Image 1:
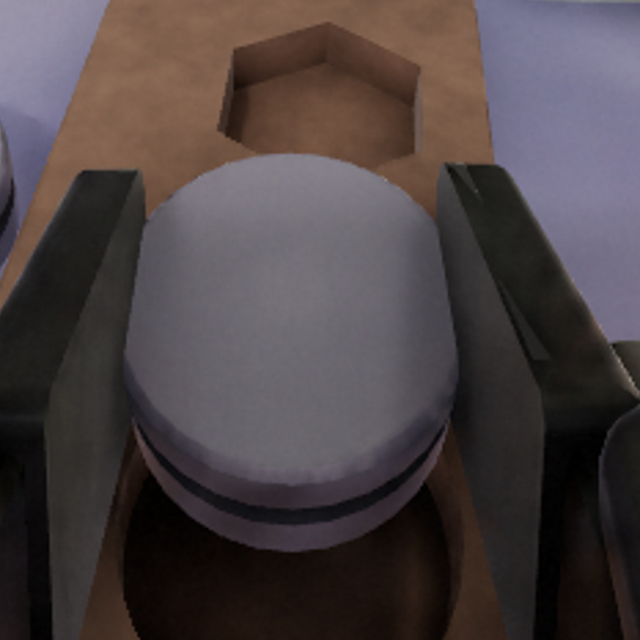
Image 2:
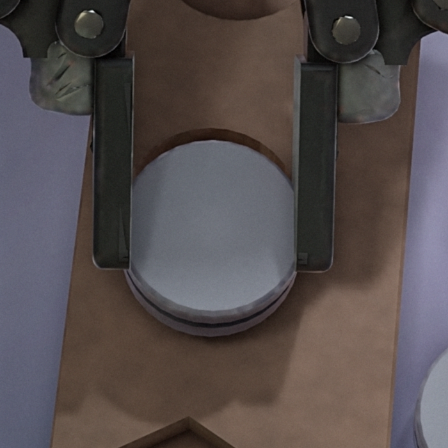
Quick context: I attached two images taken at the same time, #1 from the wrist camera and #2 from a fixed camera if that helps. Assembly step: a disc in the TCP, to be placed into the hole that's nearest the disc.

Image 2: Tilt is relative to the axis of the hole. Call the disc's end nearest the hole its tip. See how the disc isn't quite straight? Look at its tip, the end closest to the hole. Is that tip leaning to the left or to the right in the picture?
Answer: Left

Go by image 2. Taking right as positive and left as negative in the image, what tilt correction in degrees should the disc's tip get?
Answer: 2°

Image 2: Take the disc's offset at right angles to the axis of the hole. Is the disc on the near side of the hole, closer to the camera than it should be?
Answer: Yes

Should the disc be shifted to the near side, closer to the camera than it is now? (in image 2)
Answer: No

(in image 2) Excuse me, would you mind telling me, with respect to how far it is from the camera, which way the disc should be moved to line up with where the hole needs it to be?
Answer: Farther from the camera
